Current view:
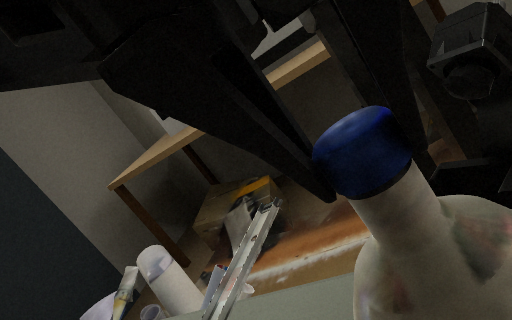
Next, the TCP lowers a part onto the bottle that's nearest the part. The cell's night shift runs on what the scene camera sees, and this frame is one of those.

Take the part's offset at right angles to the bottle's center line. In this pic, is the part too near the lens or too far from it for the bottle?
Too far
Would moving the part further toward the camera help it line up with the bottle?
Yes
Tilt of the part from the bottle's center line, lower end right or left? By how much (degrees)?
1° right
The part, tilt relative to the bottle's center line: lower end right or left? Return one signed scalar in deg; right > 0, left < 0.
1
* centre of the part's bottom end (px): [371, 166]
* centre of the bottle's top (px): [376, 174]
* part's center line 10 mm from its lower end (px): [355, 142]
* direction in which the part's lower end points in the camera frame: [0.60, 0.76, 0.27]
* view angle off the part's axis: 64°
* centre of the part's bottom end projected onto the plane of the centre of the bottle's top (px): [375, 172]
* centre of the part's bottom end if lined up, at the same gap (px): [372, 168]
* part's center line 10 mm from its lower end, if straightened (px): [355, 142]
